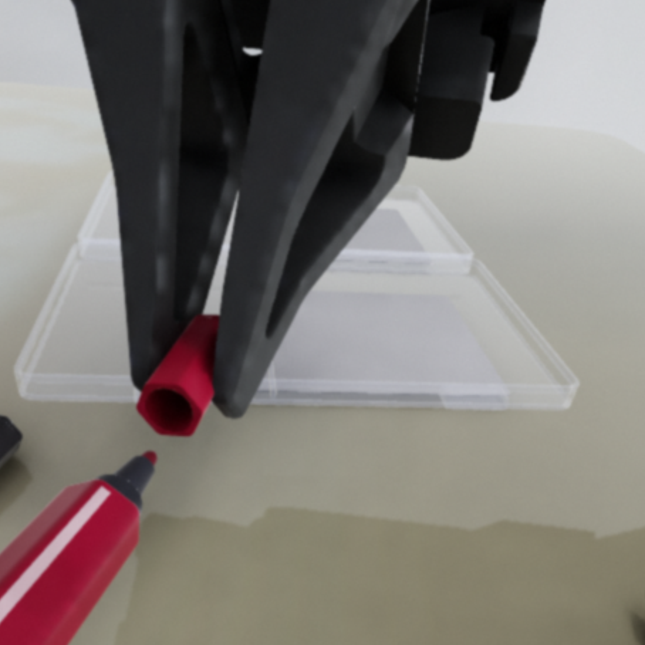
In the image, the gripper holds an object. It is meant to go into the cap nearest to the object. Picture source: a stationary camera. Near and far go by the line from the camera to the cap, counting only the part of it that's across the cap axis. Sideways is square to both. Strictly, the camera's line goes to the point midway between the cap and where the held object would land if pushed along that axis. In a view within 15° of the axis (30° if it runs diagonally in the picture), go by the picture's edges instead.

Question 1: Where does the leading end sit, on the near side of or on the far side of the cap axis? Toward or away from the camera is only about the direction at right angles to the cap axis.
Near side

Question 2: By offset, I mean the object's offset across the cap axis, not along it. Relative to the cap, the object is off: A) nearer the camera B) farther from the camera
A

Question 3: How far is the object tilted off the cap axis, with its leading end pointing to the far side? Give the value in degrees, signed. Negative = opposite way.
8.9

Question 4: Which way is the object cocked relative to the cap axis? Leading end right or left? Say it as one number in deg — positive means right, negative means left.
4.5

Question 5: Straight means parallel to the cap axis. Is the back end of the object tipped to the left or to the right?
left

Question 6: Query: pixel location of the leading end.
(154, 452)

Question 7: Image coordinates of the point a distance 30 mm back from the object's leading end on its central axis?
(51, 577)

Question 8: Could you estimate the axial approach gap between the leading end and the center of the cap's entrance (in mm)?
13.7 mm
